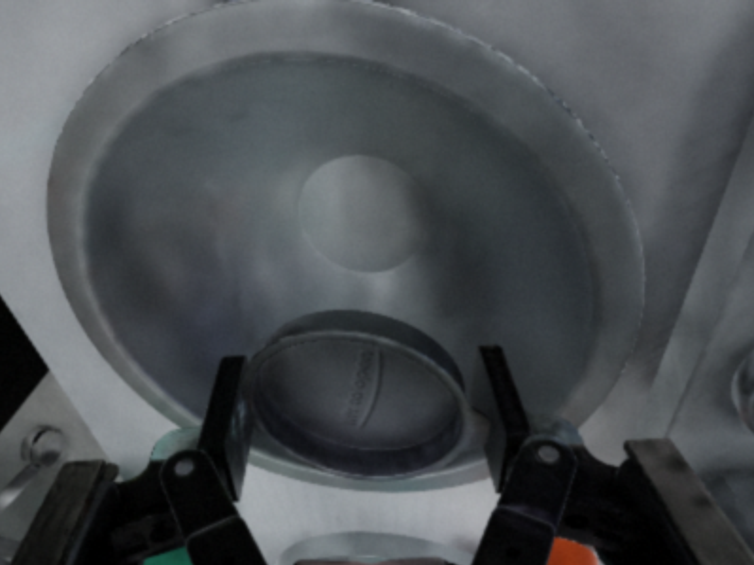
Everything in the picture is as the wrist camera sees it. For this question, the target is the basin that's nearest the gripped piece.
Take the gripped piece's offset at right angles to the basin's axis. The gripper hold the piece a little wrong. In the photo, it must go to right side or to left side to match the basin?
Left side

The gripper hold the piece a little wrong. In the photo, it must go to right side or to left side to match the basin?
Left side

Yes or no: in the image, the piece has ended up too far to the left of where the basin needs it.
No

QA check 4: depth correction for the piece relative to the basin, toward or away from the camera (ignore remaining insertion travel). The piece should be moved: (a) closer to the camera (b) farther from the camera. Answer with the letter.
a

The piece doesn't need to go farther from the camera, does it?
No, it doesn't.

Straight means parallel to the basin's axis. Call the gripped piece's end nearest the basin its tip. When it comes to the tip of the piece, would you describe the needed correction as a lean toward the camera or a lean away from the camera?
Away

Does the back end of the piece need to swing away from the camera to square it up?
No

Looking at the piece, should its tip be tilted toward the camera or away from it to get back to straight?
away
